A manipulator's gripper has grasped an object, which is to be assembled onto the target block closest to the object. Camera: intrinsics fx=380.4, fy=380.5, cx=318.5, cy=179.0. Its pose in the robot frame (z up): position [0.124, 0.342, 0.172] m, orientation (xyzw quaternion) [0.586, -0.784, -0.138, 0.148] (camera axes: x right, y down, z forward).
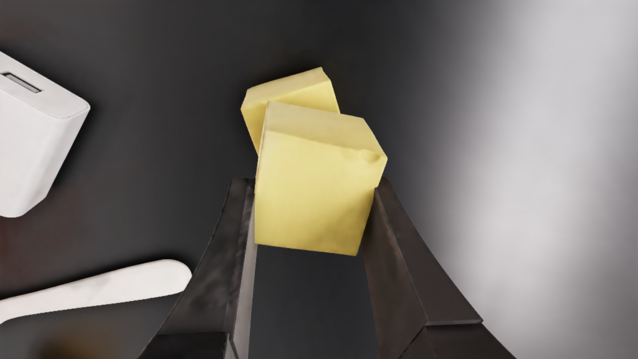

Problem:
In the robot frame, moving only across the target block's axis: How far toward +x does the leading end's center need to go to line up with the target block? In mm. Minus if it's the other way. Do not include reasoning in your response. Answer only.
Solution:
5

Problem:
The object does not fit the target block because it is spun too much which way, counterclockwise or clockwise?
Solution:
clockwise

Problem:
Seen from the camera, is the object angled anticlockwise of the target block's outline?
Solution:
No

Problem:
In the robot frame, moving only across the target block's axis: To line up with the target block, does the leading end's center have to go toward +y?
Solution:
yes

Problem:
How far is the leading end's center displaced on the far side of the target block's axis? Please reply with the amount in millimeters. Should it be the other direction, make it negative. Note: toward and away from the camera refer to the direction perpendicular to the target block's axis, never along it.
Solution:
4

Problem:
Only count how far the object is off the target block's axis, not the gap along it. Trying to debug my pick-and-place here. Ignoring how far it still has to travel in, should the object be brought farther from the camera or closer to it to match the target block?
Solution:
Closer

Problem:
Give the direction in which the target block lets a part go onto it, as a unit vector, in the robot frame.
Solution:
[0.00, 0.00, -1.00]

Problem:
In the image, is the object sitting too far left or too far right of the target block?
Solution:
Right

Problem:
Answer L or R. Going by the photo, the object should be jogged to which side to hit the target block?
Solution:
L

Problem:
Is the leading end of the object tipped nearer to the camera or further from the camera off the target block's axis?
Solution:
nearer

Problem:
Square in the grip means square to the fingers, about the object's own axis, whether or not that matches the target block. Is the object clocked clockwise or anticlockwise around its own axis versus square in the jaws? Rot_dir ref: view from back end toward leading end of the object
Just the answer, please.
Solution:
clockwise

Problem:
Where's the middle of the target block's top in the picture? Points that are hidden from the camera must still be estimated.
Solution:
(299, 138)

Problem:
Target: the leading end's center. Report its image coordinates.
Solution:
(307, 154)

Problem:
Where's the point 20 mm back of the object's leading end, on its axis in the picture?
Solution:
(311, 179)

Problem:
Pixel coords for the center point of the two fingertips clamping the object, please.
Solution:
(307, 197)

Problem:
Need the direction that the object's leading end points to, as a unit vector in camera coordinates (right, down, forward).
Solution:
[-0.08, -0.43, 0.90]

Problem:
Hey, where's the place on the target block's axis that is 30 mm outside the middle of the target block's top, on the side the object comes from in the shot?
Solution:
(301, 166)

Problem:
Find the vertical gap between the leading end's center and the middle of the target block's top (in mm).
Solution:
8

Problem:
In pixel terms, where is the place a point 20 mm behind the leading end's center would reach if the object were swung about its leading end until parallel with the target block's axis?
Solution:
(310, 176)

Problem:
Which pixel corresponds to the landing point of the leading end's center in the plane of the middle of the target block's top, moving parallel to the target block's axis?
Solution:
(306, 147)
